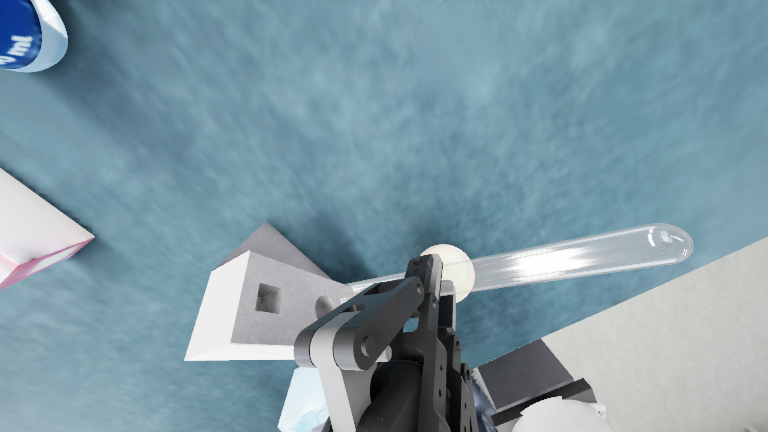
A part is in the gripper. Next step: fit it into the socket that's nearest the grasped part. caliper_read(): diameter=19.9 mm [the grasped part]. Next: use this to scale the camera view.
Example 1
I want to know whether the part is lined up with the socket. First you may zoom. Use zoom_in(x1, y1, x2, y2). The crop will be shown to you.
zoom_in(280, 240, 380, 340)
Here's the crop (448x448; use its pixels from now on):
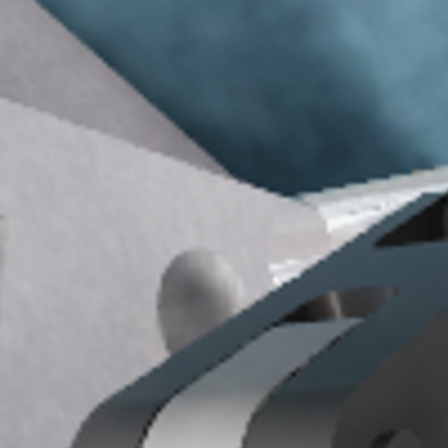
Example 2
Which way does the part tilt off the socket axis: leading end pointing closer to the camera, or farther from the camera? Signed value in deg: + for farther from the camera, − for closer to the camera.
3
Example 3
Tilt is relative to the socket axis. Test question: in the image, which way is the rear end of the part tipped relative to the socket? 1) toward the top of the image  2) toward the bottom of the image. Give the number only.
2
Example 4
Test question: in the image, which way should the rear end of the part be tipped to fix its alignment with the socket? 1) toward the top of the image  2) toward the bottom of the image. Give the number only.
1
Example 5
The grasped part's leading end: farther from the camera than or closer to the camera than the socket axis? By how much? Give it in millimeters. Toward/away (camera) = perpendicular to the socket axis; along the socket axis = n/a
13 mm farther
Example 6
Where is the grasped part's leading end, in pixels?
(301, 251)
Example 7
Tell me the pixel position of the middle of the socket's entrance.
(206, 315)
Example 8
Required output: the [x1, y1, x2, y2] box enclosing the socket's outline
[157, 247, 251, 387]
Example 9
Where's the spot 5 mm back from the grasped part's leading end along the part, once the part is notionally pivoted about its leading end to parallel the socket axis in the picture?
(322, 243)
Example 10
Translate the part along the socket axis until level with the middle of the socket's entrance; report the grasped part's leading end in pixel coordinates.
(243, 273)
